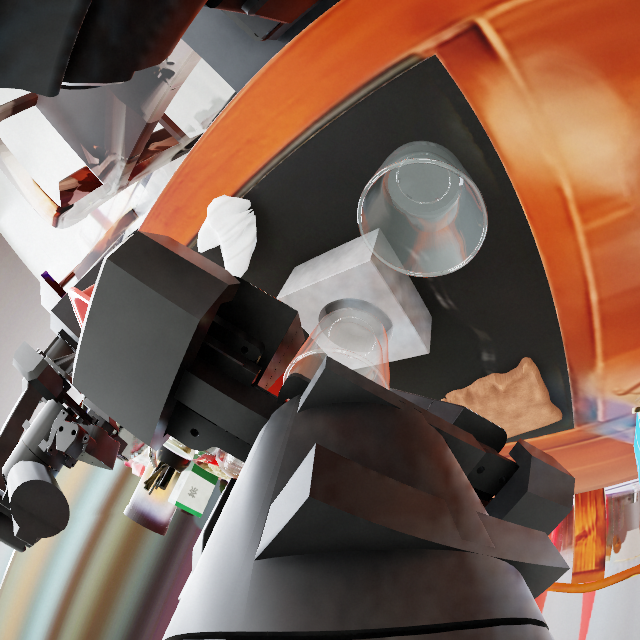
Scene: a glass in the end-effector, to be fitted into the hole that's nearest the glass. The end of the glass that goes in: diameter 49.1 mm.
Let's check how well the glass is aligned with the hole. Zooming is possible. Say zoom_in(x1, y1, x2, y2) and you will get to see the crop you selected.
zoom_in(280, 260, 430, 410)
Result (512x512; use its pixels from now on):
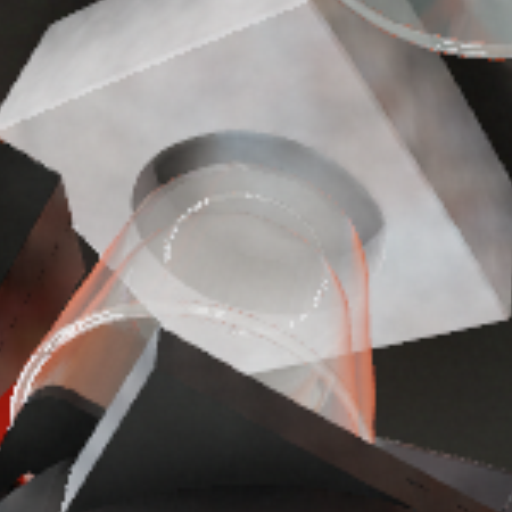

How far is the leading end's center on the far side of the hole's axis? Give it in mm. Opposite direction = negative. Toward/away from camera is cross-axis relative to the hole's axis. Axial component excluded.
1.3

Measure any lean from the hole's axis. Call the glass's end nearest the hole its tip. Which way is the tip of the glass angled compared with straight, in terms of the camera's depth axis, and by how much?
Away from the camera, 18°

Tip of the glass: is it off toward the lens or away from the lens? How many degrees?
Away from the lens, 18°

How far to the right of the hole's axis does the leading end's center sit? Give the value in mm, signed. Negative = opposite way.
-0.3

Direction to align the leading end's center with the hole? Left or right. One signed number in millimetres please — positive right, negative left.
0.3
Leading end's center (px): [245, 264]
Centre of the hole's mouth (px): [257, 229]
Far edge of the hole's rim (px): [233, 308]
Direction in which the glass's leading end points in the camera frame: [0.23, -0.46, 0.86]
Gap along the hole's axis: 8.4 mm
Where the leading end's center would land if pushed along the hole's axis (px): [254, 233]
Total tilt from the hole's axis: 18°
